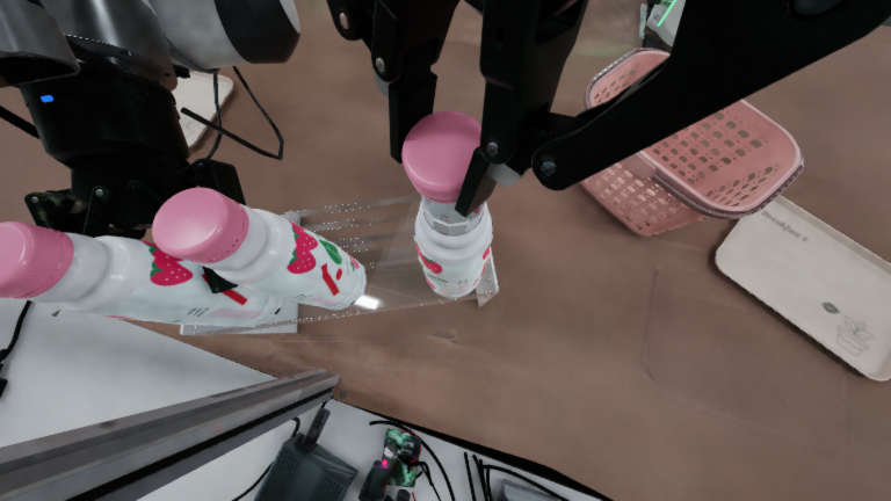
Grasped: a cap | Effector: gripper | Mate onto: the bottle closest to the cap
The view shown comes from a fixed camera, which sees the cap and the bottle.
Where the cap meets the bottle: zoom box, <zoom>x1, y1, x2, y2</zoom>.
<zoom>380, 90, 550, 260</zoom>
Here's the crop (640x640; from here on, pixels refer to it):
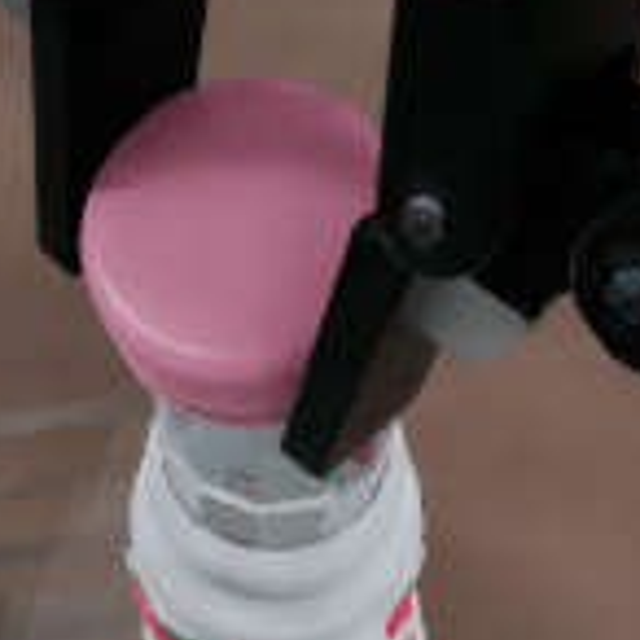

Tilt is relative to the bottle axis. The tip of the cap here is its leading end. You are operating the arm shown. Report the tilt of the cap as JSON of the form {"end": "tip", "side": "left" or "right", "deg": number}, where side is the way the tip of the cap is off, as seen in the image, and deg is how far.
{"end": "tip", "side": "right", "deg": 6}

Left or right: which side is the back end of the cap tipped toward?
Left

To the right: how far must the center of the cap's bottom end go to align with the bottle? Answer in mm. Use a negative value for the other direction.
2

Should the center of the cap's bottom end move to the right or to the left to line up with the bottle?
Right

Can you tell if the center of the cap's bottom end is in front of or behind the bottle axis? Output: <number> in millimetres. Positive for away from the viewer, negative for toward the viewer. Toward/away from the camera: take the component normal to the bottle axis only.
11

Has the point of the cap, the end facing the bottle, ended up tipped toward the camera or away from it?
Away from it
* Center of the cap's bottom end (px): x=255, y=284
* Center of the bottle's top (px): x=275, y=400
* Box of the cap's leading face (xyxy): [110, 145, 407, 428]
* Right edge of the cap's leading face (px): x=408, y=272
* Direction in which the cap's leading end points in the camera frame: [0.13, 0.15, 0.98]
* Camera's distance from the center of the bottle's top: 14.4 cm
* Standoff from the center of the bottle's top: 11 mm
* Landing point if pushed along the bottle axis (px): x=257, y=329
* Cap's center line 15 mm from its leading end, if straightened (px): x=253, y=209
